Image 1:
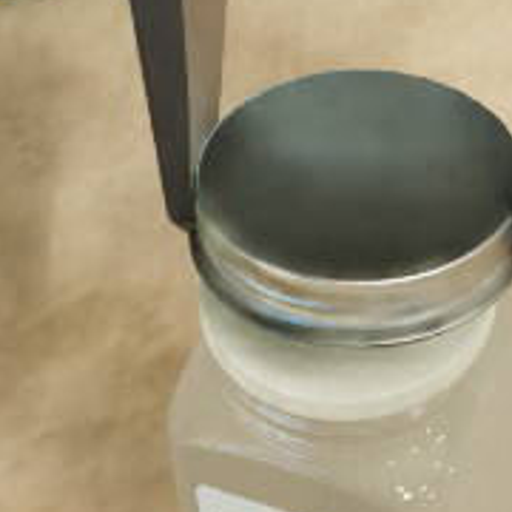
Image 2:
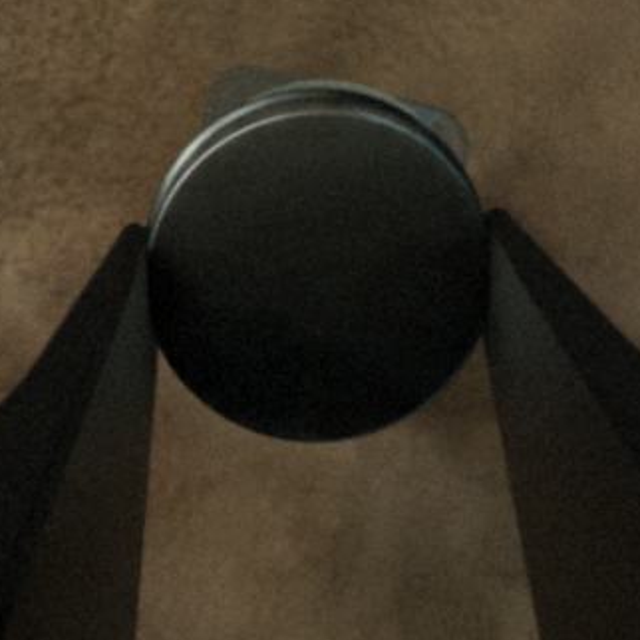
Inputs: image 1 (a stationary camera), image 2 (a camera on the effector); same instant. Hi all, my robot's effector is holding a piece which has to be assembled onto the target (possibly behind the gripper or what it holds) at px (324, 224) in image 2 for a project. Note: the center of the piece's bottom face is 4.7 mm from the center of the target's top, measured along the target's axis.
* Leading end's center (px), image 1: [360, 230]
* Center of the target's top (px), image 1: [348, 275]
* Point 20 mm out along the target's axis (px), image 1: [342, 182]
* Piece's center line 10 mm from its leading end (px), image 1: [361, 172]
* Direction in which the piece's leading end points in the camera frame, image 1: [-0.08, 0.79, 0.61]
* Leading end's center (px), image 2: [317, 257]
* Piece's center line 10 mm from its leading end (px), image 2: [321, 281]
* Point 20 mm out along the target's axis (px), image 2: [331, 234]
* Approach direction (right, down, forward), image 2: [-0.08, -0.01, 1.00]
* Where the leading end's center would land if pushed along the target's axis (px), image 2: [316, 254]
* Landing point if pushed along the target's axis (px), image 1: [362, 252]
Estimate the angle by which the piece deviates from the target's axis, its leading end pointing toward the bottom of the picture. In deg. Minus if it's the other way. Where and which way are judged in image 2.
-12
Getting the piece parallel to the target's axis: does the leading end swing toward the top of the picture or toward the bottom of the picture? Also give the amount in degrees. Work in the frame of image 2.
Down, 12 degrees
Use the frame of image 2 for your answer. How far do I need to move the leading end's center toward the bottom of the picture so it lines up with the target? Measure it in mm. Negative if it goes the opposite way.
-3.9
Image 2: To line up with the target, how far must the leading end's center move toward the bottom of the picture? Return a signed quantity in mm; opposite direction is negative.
-3.9
